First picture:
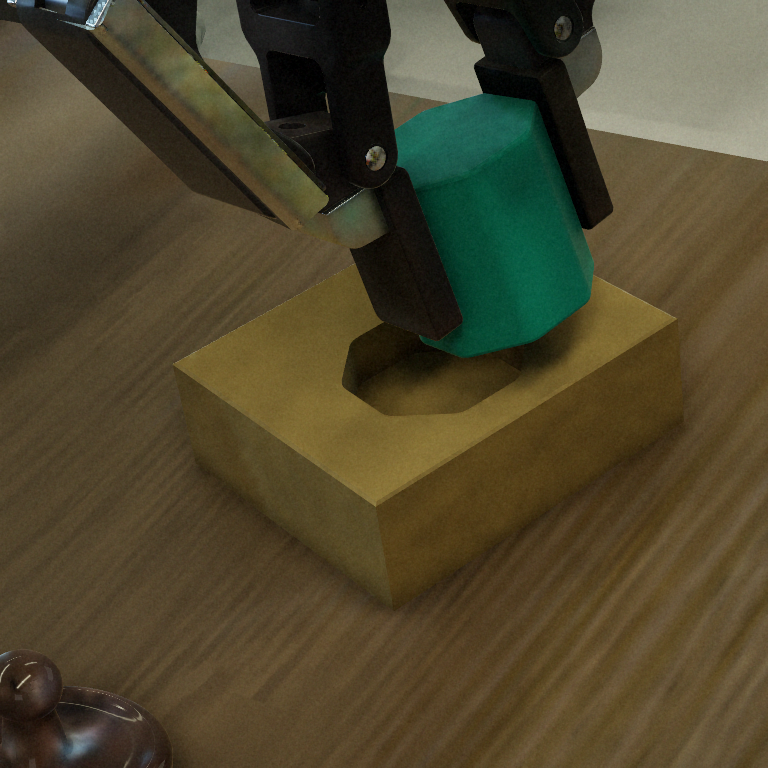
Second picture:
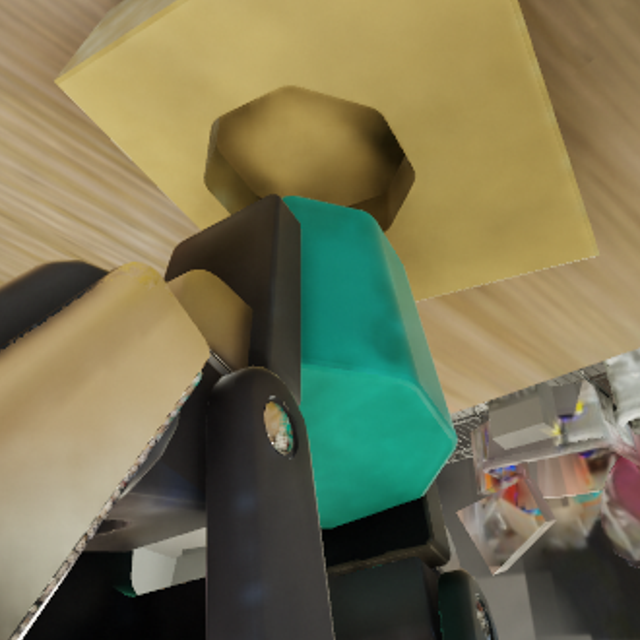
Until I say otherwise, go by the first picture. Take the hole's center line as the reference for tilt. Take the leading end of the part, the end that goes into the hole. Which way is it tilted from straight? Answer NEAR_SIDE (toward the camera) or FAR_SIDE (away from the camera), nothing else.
NEAR_SIDE

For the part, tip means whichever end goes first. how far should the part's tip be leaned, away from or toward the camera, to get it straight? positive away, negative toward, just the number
+6°

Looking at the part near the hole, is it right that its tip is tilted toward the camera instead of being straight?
Yes

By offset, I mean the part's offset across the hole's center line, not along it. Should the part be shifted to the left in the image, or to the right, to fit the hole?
It should be shifted to the left.

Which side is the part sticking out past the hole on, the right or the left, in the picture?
right

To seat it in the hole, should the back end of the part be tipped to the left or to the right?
right

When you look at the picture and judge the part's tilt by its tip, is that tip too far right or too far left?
The tip is too far right.

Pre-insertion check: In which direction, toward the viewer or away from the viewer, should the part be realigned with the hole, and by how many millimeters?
Toward the viewer, 2.3 mm

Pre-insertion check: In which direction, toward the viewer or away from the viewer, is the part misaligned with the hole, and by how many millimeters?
Away from the viewer, 2.3 mm
